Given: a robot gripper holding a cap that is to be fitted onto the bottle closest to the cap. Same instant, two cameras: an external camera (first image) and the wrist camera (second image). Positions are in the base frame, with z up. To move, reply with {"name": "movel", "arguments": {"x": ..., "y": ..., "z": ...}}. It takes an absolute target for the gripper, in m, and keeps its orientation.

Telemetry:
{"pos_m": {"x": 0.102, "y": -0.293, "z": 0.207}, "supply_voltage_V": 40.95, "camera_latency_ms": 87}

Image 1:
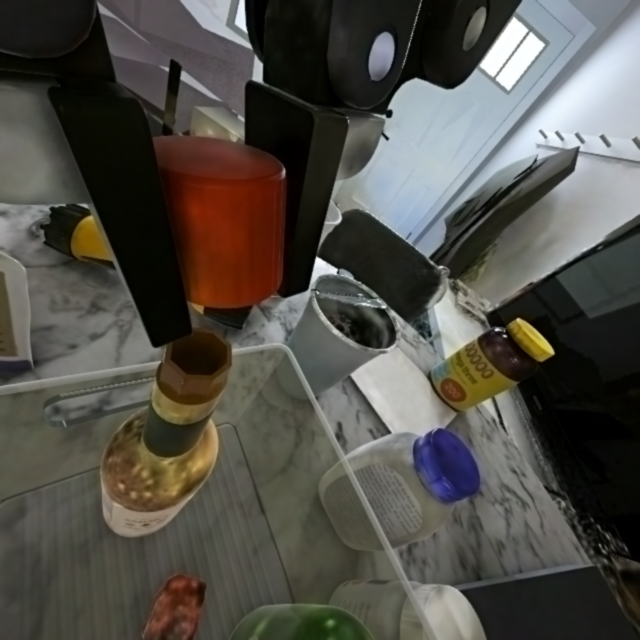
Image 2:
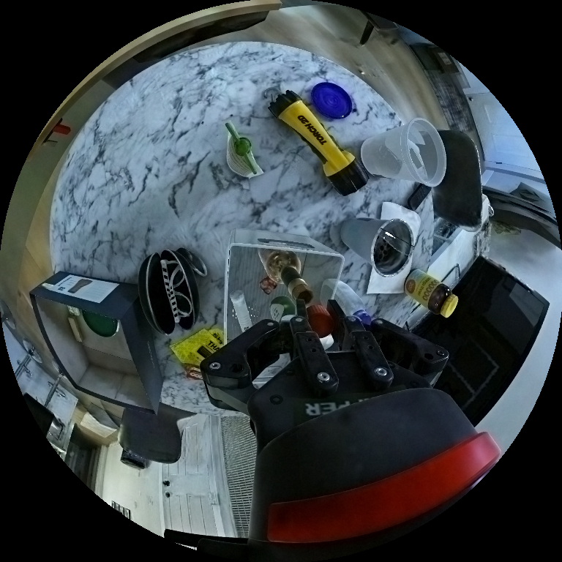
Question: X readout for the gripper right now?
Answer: 0.102 m
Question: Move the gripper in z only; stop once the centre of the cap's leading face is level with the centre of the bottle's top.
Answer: {"name": "movel", "arguments": {"x": 0.102, "y": -0.293, "z": 0.175}}
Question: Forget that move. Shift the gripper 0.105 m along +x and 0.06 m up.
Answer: {"name": "movel", "arguments": {"x": 0.207, "y": -0.293, "z": 0.267}}
